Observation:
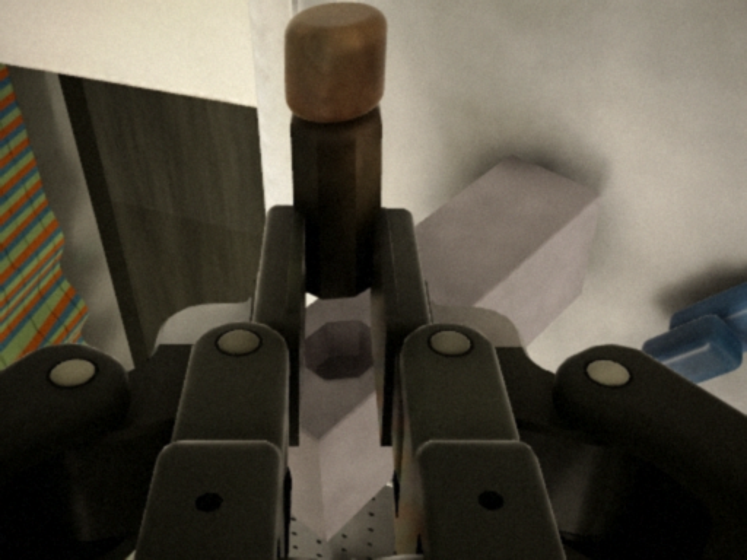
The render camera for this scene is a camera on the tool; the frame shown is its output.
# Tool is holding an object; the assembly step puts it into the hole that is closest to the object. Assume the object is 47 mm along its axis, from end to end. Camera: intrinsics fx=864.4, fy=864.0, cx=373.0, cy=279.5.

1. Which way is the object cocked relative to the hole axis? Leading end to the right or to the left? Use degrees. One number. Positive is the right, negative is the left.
-1
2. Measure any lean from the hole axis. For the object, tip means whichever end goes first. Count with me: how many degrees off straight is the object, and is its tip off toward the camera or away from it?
10 degrees, toward the camera.
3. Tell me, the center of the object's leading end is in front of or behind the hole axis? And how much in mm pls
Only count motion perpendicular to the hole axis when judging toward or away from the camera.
in front, 2.3 mm
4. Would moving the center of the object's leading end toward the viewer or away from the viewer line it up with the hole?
away
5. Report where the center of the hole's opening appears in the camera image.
(342, 349)
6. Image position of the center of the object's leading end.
(339, 282)
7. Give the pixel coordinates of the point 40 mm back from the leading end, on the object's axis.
(331, 59)
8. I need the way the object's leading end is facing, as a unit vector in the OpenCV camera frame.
[0.01, 0.84, 0.54]
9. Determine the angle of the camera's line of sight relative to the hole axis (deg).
43°
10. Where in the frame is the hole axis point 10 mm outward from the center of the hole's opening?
(340, 311)
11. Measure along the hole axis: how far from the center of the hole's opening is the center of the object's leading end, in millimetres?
19.4 mm
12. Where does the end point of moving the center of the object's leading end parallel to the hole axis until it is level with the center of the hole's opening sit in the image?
(342, 357)
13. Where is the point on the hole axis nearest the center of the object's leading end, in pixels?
(338, 274)
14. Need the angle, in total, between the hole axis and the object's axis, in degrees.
10°
